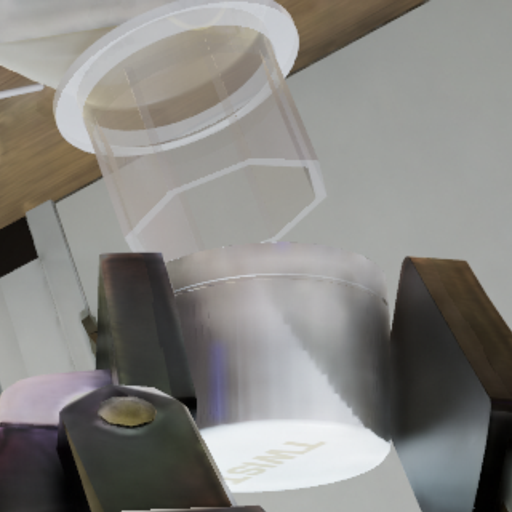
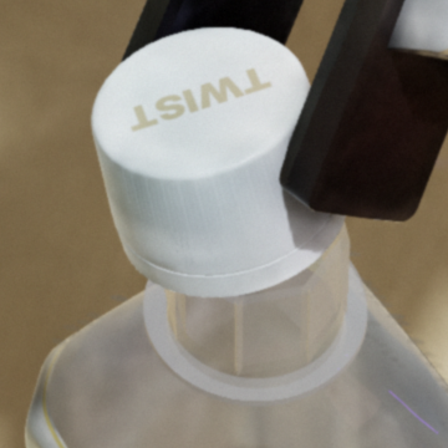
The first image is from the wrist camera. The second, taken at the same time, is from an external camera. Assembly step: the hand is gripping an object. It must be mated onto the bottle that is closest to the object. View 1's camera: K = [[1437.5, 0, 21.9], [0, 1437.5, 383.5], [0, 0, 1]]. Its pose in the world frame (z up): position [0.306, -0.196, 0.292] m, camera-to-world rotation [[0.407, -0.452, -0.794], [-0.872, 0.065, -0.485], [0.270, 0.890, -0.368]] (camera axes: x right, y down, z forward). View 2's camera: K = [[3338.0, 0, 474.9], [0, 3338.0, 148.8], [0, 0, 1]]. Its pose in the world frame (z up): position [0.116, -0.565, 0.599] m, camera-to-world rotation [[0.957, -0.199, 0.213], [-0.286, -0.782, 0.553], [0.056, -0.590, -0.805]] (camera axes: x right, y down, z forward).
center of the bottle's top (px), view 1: (228, 216)
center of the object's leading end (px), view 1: (254, 295)
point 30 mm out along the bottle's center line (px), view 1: (311, 434)
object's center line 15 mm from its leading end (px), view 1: (262, 409)
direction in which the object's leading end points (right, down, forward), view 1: [-0.01, -0.94, 0.33]
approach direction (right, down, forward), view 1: [-0.27, -0.89, 0.37]
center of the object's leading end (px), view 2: (234, 211)
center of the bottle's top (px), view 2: (255, 227)
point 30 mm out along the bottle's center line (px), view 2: (256, 98)
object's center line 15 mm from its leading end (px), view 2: (211, 134)
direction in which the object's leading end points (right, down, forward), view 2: [0.16, 0.71, 0.69]
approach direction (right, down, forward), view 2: [-0.06, 0.59, 0.81]
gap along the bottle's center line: 9.2 mm
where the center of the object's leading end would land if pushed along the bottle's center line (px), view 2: (234, 249)
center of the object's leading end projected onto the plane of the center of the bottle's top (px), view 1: (230, 232)
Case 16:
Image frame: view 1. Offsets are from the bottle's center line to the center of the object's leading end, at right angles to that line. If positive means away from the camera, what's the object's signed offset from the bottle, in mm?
+4.8 mm
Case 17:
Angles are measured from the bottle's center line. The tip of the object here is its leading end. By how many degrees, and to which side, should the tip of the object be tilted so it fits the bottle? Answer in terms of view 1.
15° to the left
